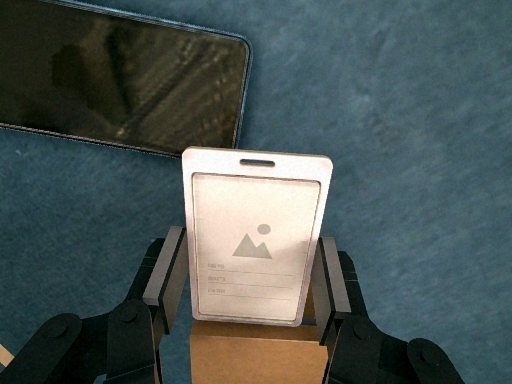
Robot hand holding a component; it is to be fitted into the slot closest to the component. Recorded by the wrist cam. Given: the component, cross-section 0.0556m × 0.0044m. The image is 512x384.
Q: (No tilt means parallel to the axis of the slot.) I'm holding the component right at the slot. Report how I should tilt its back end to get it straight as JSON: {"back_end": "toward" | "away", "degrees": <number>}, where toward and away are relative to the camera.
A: {"back_end": "away", "degrees": 9}
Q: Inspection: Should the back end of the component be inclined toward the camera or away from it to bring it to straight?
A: The back end should be inclined 9° away from the camera.
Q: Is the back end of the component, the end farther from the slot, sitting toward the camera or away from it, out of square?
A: Toward the camera
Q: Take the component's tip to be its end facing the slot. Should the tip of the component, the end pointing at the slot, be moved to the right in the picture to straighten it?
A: Yes
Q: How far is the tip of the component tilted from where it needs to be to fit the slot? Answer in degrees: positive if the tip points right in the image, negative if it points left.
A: -2°
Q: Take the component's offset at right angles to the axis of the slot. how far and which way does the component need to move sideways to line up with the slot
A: 11.5 mm right
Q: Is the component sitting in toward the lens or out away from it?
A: in
